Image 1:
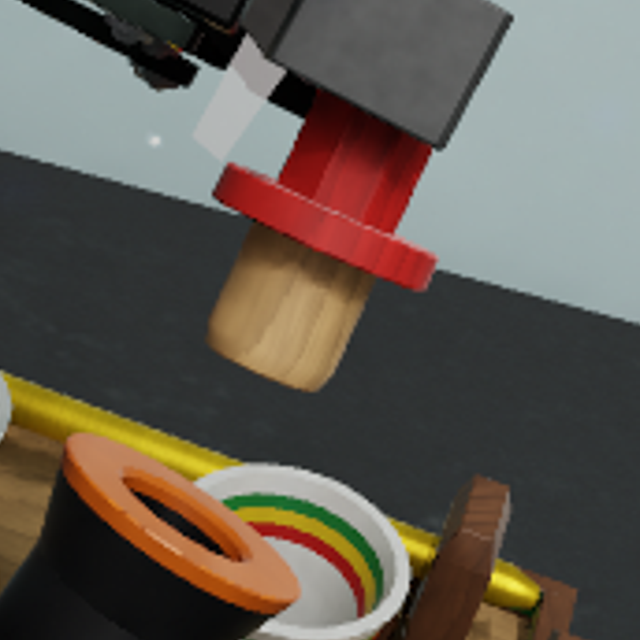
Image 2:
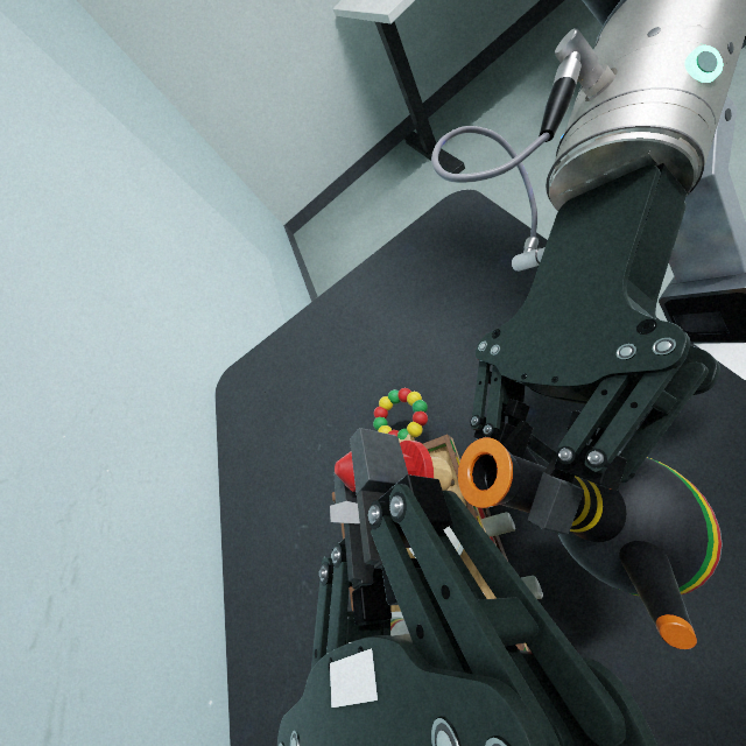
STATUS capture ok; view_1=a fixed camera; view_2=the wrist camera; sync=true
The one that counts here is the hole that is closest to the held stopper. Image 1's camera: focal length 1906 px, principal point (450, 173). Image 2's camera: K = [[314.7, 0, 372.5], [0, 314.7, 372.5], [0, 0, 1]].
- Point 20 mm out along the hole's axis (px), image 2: (443, 458)
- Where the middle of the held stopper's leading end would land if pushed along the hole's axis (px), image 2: (469, 484)
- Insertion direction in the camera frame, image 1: [-0.57, 0.82, 0.00]
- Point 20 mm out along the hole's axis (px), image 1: (302, 348)
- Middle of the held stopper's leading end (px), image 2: (440, 475)
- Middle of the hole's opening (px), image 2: (481, 471)
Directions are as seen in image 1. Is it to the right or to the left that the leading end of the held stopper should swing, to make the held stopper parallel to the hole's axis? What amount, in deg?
Left, 10°
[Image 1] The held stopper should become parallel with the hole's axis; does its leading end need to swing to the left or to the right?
Left
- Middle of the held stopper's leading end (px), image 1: (260, 367)
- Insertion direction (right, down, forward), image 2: [0.86, 0.35, 0.37]
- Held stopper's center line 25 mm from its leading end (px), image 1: (362, 147)
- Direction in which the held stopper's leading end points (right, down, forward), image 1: [-0.42, 0.91, -0.01]
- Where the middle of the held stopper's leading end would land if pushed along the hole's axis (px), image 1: (177, 486)
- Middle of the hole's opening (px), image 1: (186, 514)
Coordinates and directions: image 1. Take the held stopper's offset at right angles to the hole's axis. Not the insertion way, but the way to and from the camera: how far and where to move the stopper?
8 mm closer to the camera
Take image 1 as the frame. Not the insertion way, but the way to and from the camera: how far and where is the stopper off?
8 mm too far from the camera
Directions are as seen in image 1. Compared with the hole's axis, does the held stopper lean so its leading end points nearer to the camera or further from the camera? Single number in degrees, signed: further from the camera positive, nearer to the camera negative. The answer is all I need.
-1
